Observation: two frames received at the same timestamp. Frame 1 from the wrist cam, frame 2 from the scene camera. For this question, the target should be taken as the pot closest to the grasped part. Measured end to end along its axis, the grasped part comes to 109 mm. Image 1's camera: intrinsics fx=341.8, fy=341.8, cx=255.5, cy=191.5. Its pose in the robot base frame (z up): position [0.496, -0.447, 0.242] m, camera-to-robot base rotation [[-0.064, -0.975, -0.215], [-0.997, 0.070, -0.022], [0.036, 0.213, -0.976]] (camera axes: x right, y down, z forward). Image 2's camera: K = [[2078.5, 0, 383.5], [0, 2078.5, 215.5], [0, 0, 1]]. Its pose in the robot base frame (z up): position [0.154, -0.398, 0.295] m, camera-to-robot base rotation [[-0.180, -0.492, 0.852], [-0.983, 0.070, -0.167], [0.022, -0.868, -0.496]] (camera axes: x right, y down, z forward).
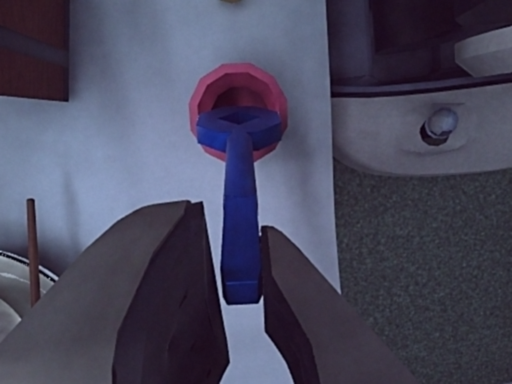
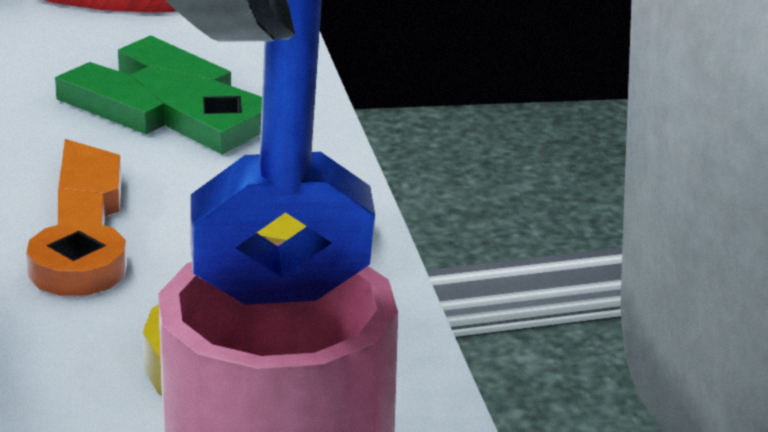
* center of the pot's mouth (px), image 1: [238, 114]
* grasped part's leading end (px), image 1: [239, 114]
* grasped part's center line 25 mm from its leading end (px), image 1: [239, 133]
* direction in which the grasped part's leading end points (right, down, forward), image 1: [-0.05, -0.50, 0.86]
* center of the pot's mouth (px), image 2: [278, 301]
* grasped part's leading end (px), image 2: [278, 288]
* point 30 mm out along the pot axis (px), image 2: [277, 167]
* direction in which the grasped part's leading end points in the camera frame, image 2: [-0.07, 0.68, 0.73]
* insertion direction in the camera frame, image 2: [-0.02, 0.87, 0.50]
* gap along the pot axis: 3 mm
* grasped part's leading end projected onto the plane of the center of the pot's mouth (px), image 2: [278, 301]
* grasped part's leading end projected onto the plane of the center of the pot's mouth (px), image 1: [239, 114]
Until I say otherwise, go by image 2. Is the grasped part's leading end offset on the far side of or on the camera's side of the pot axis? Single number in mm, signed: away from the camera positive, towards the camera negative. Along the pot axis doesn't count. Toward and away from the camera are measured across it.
0
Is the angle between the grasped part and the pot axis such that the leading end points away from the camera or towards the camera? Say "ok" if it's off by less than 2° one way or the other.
away
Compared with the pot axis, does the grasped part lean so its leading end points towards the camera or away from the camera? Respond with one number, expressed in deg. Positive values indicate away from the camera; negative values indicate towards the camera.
18
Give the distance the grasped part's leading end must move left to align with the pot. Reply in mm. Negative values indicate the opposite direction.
0
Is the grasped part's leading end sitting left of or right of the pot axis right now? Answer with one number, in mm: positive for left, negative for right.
0
